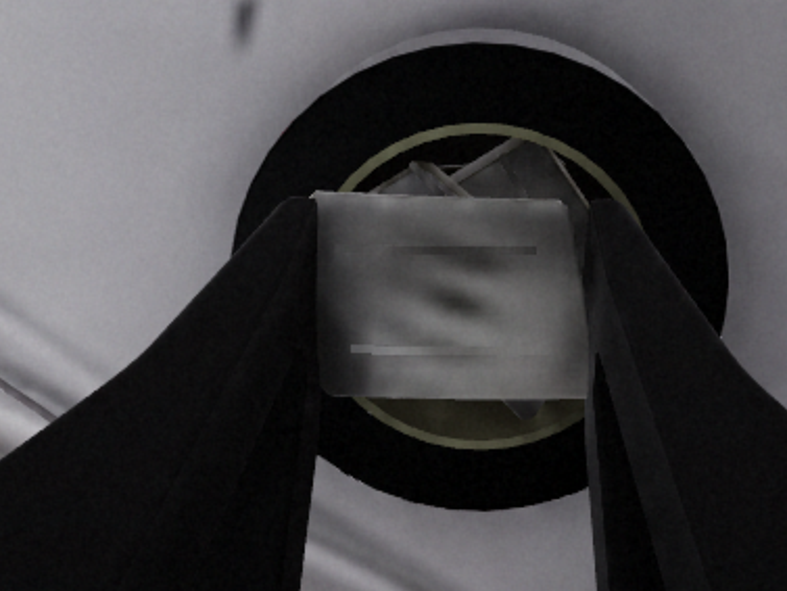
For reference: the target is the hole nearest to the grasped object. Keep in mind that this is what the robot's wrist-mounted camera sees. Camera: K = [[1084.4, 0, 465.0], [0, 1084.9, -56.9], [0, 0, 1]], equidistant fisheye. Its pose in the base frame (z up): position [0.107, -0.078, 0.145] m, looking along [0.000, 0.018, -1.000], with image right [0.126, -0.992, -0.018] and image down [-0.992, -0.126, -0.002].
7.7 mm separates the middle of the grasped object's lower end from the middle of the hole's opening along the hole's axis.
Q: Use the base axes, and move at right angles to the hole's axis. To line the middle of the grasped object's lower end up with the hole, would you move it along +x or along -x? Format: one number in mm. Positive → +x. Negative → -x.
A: -2.7

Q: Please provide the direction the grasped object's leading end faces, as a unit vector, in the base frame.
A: [-0.23, -0.04, -0.97]

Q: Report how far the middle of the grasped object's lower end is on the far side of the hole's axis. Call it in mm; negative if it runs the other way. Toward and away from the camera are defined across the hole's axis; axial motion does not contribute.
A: -2.9

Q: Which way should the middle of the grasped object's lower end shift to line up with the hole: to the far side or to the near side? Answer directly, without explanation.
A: Far side

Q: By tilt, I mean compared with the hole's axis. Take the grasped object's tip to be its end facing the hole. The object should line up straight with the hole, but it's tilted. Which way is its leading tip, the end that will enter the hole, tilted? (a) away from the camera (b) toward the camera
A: a

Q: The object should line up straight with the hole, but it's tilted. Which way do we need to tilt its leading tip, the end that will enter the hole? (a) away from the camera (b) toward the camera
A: b

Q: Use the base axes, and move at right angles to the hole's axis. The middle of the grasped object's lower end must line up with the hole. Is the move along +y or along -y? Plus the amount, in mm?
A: -y, 2.9 mm
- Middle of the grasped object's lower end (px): (455, 290)
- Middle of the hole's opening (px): (479, 294)
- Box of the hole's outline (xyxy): [317, 132, 643, 439]
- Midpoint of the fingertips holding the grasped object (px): (453, 244)
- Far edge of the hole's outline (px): (471, 442)
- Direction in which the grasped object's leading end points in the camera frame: [0.03, 0.23, 0.97]
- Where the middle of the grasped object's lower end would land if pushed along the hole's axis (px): (457, 269)
